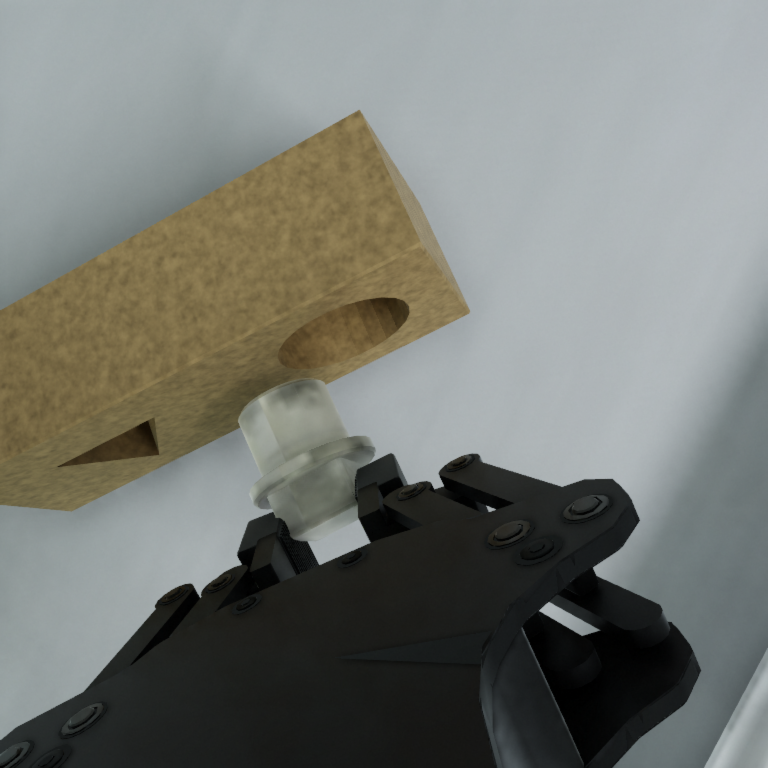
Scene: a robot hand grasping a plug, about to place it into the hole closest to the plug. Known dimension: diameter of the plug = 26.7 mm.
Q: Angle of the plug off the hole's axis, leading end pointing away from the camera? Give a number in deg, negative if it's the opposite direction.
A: -1
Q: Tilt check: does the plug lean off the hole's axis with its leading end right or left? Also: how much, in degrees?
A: left, 3°
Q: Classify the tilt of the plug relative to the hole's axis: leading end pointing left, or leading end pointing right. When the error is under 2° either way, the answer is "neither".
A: left
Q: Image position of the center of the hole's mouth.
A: (344, 335)
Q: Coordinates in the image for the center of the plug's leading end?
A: (280, 399)
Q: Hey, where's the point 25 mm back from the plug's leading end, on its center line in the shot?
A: (329, 507)
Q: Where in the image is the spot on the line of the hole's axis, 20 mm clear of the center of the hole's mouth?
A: (379, 419)
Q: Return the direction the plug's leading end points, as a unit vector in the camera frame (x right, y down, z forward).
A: [-0.43, -0.86, 0.28]
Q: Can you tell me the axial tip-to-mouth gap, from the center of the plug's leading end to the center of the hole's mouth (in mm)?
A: 8.4 mm
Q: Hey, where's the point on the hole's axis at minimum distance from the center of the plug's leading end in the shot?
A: (358, 369)
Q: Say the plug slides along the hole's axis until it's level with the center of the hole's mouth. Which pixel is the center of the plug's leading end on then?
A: (267, 364)
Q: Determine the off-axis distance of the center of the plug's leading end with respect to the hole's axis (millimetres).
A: 17.4 mm
